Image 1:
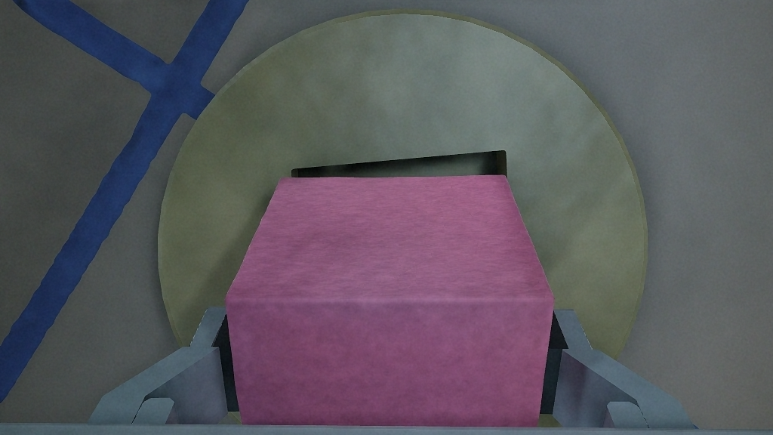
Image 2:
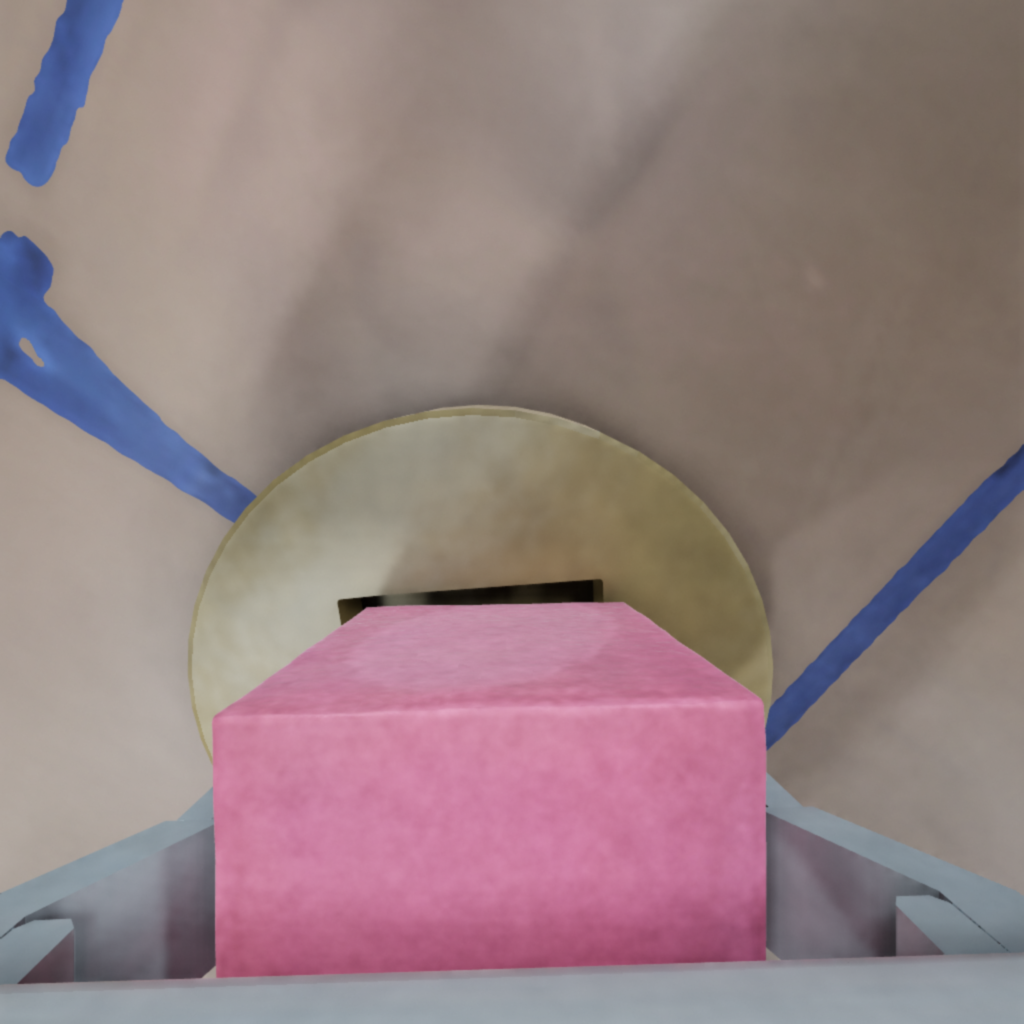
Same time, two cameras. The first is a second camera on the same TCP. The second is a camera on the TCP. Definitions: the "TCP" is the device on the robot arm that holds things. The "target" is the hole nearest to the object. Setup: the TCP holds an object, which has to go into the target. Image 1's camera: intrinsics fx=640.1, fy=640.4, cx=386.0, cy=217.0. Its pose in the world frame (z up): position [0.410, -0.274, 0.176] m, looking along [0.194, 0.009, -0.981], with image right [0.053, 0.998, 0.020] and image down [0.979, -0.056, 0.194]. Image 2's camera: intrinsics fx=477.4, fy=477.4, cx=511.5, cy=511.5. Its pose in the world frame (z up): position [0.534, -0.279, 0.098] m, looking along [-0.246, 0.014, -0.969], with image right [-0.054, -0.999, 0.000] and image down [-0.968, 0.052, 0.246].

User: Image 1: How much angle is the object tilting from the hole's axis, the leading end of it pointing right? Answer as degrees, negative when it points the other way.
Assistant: 3
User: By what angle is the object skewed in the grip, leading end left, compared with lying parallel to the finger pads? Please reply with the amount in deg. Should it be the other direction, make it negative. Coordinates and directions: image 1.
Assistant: 0
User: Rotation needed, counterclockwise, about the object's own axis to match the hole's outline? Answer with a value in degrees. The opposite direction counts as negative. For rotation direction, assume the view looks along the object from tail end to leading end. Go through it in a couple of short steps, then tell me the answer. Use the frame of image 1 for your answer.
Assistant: Across its leading end, its midline runs from x=284, y=273 to x=497, y=273
Matched to the hole, that would run from x=285, y=280 to x=497, y=266
So it's rolled about 4° clockwise
=> 4
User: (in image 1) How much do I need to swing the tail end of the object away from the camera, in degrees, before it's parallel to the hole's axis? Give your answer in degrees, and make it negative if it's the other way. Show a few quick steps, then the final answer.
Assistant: If it were straight, the object would be seen about 16° from end-on
It's seen about 31° from end-on
Its tail end leans 31 - 16 = 15° away from the camera, so its leading end points toward the camera
=> -15
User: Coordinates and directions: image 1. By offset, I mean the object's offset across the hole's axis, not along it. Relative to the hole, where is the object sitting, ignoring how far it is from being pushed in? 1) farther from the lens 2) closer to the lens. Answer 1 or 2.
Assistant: 2
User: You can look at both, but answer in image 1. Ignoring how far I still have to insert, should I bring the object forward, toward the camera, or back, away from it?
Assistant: I should bring it back.
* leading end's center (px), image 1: x=390, y=273
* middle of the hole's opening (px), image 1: x=404, y=264
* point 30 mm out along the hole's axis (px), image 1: x=410, y=297
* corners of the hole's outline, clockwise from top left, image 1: x=287, y=167, x=505, y=150, x=514, y=355, x=309, y=372
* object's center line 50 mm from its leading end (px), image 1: x=391, y=398
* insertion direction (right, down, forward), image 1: [-0.02, -0.19, 0.98]
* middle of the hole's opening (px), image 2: x=480, y=705
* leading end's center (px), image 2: x=496, y=734
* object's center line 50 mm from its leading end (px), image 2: x=493, y=923
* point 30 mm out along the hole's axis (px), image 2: x=470, y=809
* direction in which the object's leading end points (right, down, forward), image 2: [-0.02, 0.01, 1.00]
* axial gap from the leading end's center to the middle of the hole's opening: 9.7 mm
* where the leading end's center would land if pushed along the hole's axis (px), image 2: x=498, y=706
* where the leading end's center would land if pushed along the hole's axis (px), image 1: x=390, y=264
